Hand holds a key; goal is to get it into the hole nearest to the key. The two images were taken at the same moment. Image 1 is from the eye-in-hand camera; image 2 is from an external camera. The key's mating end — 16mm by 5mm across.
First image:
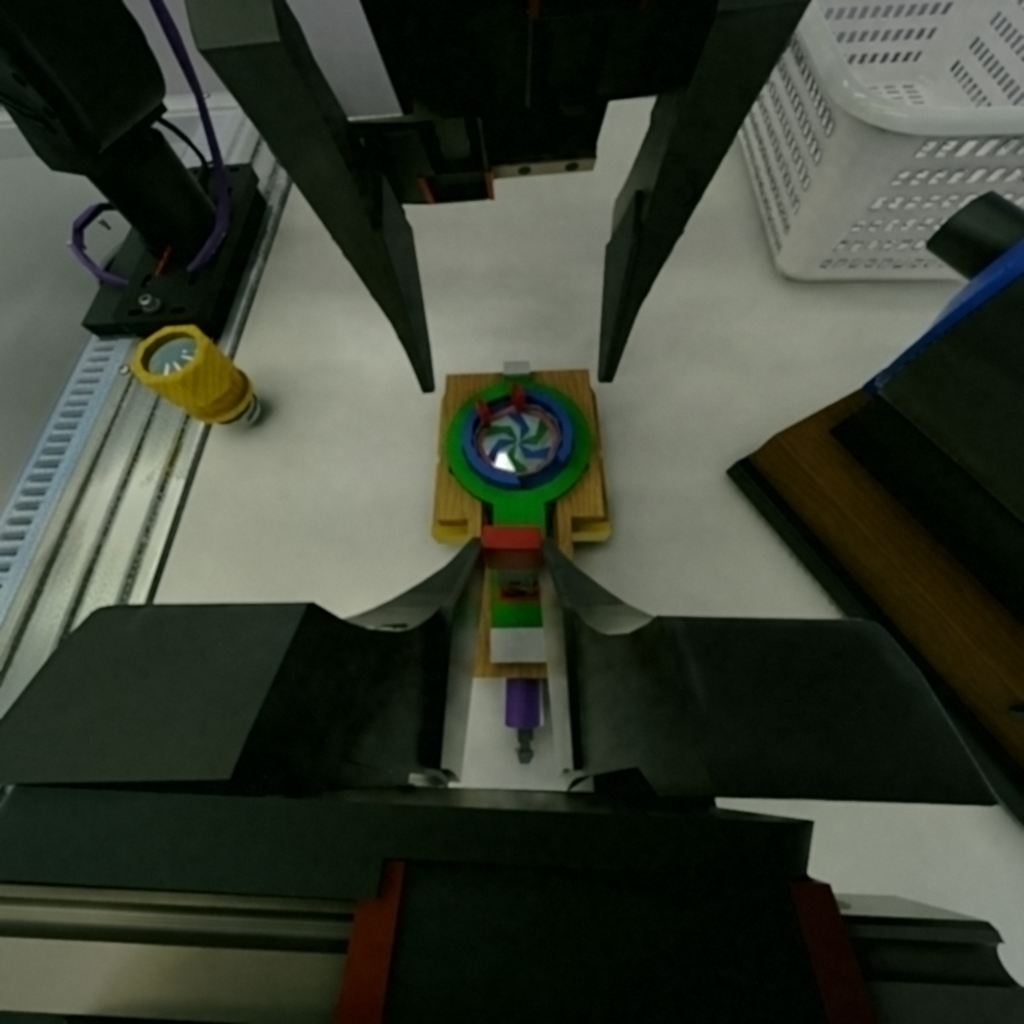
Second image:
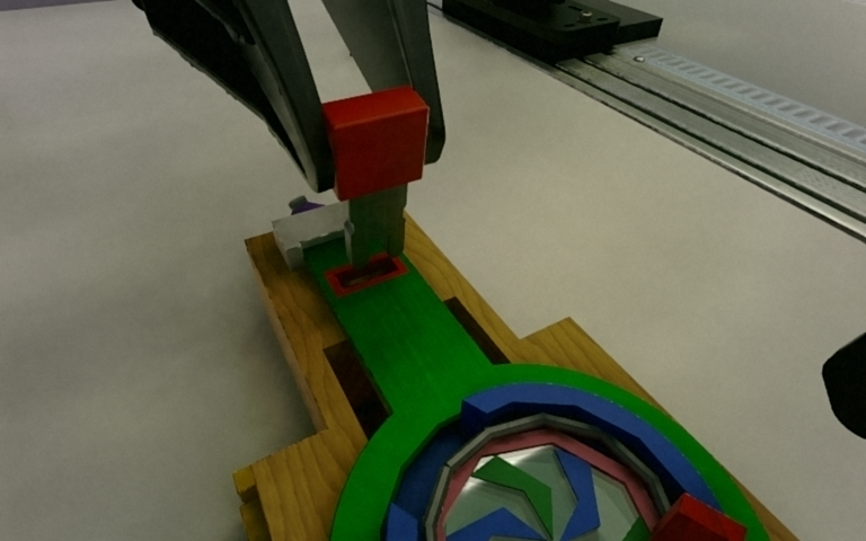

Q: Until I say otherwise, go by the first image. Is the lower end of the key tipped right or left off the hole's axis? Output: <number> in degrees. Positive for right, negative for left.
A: -1
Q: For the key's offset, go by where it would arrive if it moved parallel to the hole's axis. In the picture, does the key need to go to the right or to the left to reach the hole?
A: It needs to go to the right.
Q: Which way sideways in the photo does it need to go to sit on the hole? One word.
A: right
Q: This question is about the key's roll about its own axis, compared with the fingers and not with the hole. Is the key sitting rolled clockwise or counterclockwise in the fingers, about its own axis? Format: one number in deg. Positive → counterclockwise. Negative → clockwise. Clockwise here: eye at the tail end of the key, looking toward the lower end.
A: 0
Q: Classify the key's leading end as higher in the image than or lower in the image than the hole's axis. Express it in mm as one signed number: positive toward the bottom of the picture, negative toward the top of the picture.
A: -2
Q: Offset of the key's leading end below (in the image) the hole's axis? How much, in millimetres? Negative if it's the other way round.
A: -2
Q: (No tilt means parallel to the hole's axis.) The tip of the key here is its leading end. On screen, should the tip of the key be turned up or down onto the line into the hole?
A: up
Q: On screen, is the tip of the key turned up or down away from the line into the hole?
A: down
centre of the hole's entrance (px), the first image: (520, 590)
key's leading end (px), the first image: (514, 585)
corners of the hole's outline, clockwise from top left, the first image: (502, 583), (537, 583), (538, 596), (502, 597)
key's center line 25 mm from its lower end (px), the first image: (513, 565)
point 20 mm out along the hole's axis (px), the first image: (519, 583)
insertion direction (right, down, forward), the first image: [0.05, 0.35, 0.93]
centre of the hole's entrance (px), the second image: (366, 272)
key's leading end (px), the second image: (375, 261)
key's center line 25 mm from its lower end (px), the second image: (375, 198)
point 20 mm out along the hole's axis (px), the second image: (361, 218)
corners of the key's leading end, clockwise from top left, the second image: (350, 264), (395, 249), (400, 257), (354, 273)
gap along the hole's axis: 5 mm
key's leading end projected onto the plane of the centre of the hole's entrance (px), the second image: (376, 272)
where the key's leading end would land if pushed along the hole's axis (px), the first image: (515, 586)
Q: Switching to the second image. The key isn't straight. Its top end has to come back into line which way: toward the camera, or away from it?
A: away
